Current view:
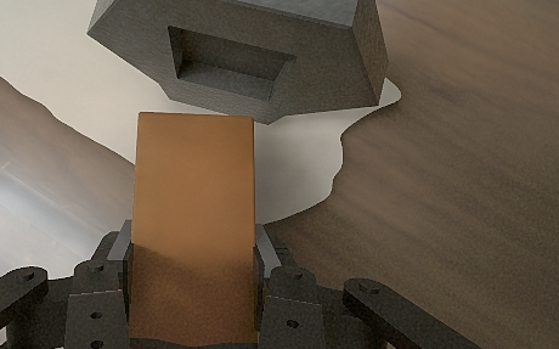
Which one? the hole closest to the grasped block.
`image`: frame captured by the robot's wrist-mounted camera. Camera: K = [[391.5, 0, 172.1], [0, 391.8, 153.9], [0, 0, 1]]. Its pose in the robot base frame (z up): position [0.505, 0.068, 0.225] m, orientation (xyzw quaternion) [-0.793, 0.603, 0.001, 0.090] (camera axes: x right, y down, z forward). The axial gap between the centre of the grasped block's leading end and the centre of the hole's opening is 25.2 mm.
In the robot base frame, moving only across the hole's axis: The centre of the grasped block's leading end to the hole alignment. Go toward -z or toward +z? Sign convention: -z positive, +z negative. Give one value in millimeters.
-14
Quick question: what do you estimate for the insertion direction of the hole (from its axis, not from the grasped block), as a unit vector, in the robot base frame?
[1.00, 0.00, 0.00]
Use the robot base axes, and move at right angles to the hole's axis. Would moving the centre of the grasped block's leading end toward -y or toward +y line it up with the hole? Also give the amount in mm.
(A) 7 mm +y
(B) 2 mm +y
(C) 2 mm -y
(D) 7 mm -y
D
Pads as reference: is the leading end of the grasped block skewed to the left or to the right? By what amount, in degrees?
2° right
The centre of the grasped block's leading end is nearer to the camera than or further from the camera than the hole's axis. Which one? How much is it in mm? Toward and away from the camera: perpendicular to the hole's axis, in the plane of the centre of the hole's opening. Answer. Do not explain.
14 mm further
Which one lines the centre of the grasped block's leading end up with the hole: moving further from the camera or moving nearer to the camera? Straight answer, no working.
nearer
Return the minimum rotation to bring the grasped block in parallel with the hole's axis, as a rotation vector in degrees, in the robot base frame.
[0, -6, -13]
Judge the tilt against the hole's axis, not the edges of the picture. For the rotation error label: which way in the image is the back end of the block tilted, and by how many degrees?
Right, 12°
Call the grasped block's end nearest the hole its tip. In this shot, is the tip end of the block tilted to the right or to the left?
It's tilted to the left.
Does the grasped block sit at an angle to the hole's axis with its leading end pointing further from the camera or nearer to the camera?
further
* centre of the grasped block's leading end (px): [194, 133]
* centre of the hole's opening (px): [226, 69]
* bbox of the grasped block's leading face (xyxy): [137, 109, 254, 151]
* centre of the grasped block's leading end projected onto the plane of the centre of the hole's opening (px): [210, 77]
